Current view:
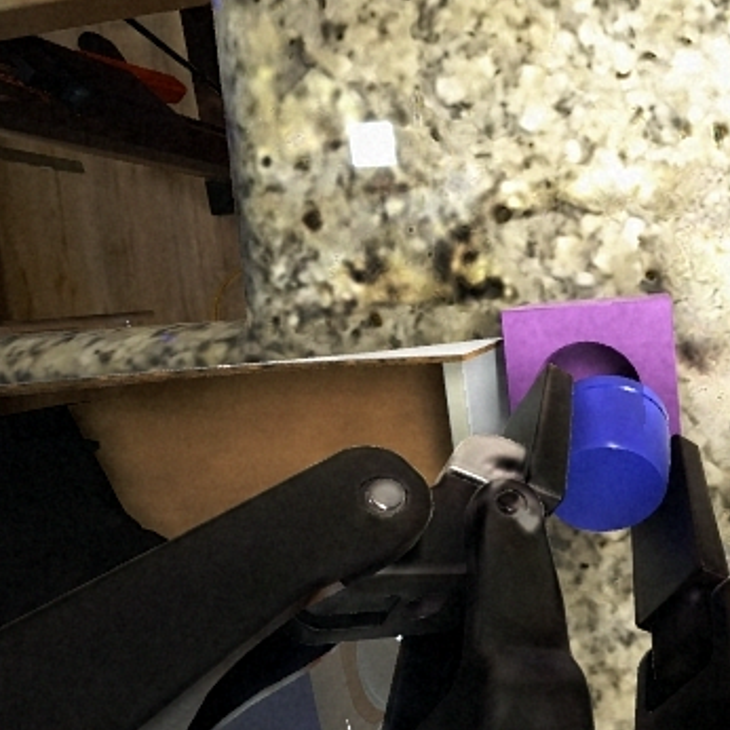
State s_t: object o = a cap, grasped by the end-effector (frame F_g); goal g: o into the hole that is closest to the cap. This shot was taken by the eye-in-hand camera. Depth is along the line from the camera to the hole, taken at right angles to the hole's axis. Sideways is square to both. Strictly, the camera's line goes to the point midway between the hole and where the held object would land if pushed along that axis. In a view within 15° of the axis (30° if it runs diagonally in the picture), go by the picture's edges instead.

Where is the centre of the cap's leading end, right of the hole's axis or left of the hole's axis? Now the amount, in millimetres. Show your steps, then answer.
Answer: Leading end at (605, 424), hole at (587, 395)
Gap along the axis ≈ 19.6 mm
Pushed straight in, it lands at (612, 402)
Its miss has a component of 26.2 px right
Scale that way ≈ 3.37 px/mm
Offset = 26.2 / 3.37 = 7.8 mm
Final answer: right, 7.8 mm

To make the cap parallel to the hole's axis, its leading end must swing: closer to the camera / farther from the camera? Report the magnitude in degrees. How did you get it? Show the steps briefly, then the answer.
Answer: Leading end at (605, 424)
20 mm back along its center line: (605, 486)
If it were straight, that would be at (595, 455)
The difference has a component of 27.9 px farther from the camera
At about 4.53 px/mm, that's 27.9 / 4.53 = 6.2 mm
Its rear end leans asin(6.2 / 20) = 18° that way, so its leading end points closer to the camera
Final answer: farther, 18°

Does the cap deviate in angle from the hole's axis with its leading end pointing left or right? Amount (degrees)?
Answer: left, 13°
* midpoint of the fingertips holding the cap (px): (603, 433)
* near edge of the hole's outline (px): (608, 345)
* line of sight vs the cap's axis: 40°
